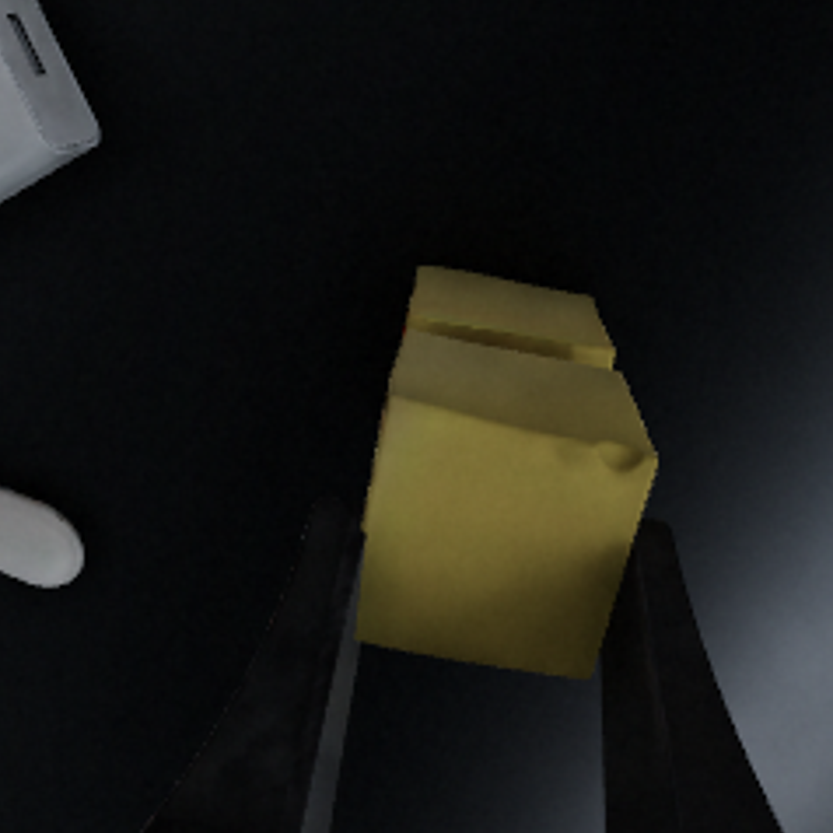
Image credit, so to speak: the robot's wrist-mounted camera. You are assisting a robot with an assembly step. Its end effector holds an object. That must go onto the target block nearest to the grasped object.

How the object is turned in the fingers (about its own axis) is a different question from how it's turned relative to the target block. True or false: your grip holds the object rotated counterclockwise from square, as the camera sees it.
False
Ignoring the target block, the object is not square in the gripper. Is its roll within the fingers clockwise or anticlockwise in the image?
Clockwise
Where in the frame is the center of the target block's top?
[491, 432]
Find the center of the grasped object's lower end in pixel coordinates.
[492, 453]
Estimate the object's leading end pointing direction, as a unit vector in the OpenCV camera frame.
[0.04, -0.10, 0.99]
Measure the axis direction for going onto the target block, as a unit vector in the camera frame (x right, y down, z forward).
[0.04, -0.11, 0.99]
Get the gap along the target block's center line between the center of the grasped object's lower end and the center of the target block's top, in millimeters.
8.1
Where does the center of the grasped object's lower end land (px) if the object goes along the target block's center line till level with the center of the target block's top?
[492, 434]
